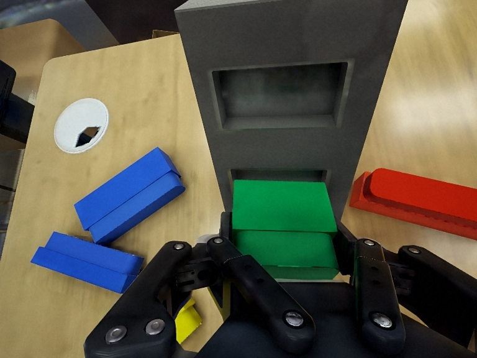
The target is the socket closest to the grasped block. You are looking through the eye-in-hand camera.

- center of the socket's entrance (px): [277, 186]
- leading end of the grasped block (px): [276, 194]
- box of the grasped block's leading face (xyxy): [233, 179, 325, 207]
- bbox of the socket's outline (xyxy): [230, 169, 327, 203]
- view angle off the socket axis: 47°
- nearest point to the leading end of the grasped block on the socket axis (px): [276, 194]
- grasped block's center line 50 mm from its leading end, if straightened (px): [273, 257]
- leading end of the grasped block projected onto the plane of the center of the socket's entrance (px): [276, 187]
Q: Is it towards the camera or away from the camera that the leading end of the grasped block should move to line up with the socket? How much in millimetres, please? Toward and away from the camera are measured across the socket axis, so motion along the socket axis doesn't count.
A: 0 mm
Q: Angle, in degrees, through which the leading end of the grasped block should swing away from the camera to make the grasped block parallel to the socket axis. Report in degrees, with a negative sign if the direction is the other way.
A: 5
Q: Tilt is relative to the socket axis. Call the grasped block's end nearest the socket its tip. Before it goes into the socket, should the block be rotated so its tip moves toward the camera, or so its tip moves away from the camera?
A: It should be rotated so its tip moves away from the camera.
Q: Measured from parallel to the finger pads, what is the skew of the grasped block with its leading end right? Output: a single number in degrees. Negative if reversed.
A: 1
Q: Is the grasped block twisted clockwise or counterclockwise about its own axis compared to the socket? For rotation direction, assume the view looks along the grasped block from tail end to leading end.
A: clockwise
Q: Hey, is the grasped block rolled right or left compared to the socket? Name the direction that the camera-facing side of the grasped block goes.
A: right
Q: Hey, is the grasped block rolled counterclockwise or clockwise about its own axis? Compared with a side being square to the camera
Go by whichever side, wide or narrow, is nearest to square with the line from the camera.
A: clockwise
